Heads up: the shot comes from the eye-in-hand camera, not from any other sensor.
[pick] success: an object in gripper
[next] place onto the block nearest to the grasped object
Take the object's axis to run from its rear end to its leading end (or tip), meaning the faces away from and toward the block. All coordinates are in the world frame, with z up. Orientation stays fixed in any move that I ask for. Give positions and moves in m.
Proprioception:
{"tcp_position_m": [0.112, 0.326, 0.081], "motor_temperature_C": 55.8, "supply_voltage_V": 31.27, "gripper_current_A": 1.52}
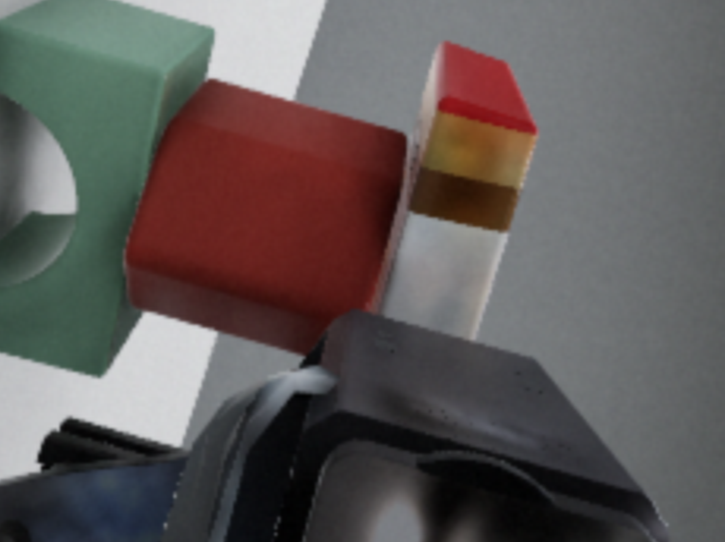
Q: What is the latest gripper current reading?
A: 1.52 A

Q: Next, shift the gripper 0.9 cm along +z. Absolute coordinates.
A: [0.112, 0.326, 0.090]
